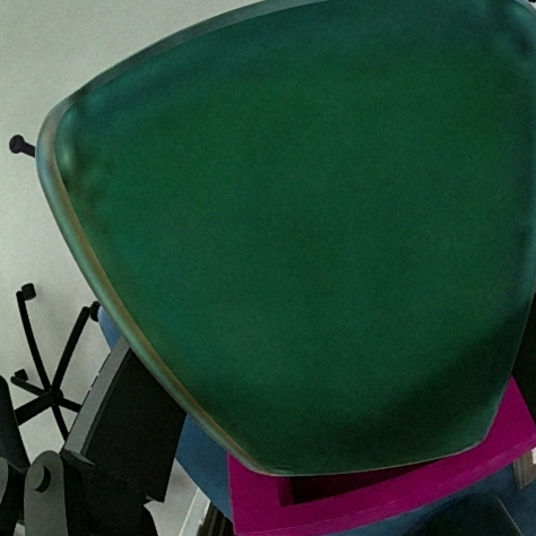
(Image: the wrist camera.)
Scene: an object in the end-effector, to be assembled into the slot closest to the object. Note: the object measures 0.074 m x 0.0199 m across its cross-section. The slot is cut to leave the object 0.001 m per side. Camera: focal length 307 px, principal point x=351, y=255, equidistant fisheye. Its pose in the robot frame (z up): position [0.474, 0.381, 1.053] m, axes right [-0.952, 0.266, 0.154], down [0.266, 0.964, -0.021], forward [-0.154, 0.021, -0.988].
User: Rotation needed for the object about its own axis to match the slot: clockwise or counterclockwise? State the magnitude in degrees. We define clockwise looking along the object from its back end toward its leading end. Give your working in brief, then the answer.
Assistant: Across its leading end, its midline runs from x=270, y=451 to x=461, y=426
Matched to the slot, that would run from x=270, y=468 to x=454, y=410
So it's rolled about 12° clockwise
=> 12° counterclockwise
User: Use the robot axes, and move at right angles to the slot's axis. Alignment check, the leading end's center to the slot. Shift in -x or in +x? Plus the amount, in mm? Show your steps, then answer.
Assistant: Move right ≈ -0.1 mm, along [-1.00, 0.01, 0.02]
Move away from the camera ≈ 2.2 mm, along [-0.02, -0.52, -0.86]
x: -0.1 × -1.0 + 2.2 × -0.02 = 0.1 mm
=> 0.1 mm +x
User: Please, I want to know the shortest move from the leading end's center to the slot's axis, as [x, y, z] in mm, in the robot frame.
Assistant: [0.1, -1.1, -1.9]
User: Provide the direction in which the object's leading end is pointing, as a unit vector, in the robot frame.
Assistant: [-0.01, 0.86, -0.50]
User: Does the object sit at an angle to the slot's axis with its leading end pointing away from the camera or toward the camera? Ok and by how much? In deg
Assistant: 1° toward
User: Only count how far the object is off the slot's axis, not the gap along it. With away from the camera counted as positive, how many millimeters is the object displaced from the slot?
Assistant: -2.2 mm
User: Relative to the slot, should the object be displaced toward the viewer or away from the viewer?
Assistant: Away from the viewer
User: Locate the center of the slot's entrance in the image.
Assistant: x=369, y=459
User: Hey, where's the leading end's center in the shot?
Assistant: x=364, y=444
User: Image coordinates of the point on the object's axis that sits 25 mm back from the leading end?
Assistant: x=352, y=410
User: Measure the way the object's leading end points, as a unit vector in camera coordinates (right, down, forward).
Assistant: [0.16, 0.84, 0.52]
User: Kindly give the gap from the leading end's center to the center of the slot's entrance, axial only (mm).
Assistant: 21.1
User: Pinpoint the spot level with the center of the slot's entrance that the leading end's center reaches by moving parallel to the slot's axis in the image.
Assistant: x=370, y=463
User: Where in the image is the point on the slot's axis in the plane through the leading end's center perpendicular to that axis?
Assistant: x=362, y=439
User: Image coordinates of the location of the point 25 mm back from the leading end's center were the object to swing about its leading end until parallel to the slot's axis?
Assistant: x=353, y=410
